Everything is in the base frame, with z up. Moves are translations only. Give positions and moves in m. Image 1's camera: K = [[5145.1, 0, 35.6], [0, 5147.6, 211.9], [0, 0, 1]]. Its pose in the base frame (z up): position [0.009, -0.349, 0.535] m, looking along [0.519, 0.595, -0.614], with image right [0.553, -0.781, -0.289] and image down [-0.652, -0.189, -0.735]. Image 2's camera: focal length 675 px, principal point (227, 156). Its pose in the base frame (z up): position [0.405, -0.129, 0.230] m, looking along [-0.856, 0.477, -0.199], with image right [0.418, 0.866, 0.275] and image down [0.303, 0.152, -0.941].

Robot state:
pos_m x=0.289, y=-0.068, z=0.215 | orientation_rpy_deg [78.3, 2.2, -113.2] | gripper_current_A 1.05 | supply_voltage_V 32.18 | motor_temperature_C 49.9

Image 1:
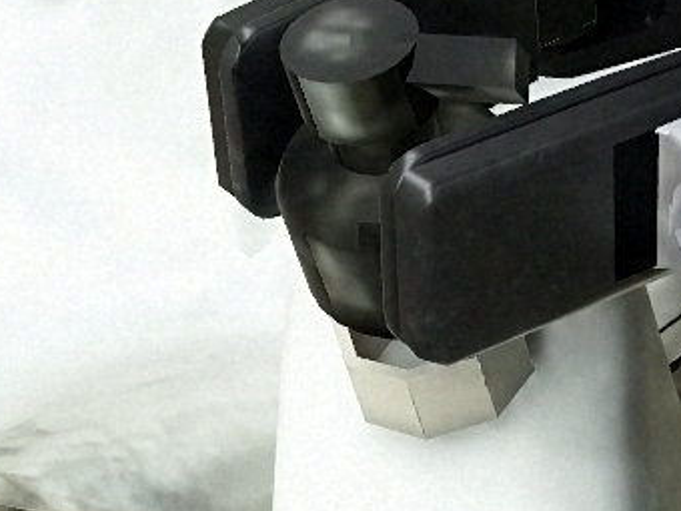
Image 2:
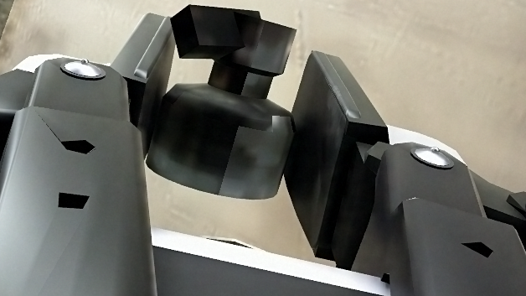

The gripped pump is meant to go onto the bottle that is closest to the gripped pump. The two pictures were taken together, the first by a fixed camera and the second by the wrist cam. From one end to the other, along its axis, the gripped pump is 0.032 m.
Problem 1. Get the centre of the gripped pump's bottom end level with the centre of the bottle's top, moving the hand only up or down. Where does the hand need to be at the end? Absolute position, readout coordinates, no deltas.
x=0.289, y=-0.068, z=0.202
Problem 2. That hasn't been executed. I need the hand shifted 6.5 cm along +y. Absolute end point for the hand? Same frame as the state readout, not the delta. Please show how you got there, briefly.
Now at x=0.289, y=-0.068, z=0.215
Move by x=0.000, y=0.065, z=0.000
x: 0.289 + 0.000 = 0.289
y: -0.068 + 0.065 = -0.003
z: 0.215 + 0.000 = 0.215
Final answer: x=0.289, y=-0.003, z=0.215
